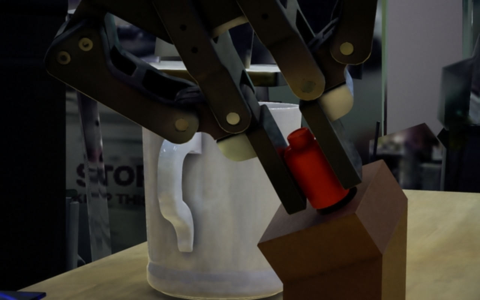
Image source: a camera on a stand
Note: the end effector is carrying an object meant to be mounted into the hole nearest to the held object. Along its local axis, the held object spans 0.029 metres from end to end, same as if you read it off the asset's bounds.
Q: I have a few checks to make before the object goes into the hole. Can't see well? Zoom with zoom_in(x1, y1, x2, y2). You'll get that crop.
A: zoom_in(240, 110, 400, 270)
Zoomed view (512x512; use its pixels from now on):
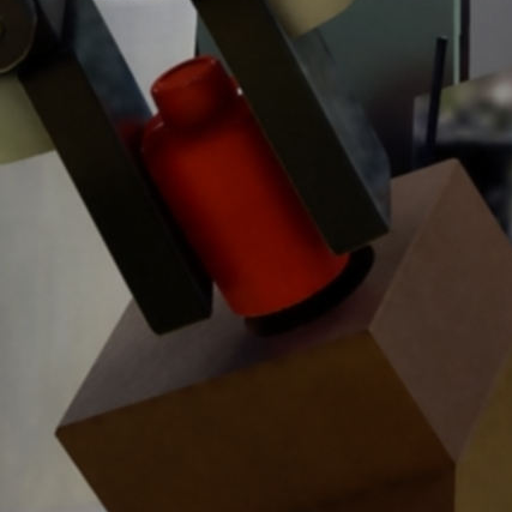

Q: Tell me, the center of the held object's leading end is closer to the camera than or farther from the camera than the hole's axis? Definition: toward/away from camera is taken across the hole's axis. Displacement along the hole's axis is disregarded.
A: Closer

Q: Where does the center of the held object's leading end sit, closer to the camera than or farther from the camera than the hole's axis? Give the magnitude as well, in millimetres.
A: Closer, 3 mm

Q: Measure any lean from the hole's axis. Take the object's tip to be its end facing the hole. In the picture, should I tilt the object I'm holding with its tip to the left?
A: No

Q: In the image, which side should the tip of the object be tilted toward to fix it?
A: Right

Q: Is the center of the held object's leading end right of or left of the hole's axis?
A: Left

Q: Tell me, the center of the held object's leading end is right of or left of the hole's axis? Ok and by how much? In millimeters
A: Left, 1 mm

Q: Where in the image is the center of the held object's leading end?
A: [290, 280]

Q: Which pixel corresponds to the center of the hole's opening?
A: [309, 288]

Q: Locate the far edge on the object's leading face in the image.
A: [277, 261]

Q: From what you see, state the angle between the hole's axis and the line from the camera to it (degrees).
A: 67°

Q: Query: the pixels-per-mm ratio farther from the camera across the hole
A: 3.3

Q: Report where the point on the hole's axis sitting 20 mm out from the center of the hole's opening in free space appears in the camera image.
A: [222, 154]

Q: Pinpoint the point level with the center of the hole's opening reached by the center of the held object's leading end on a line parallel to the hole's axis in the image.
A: [305, 304]

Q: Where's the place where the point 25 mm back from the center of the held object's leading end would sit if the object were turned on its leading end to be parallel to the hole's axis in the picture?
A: [179, 111]
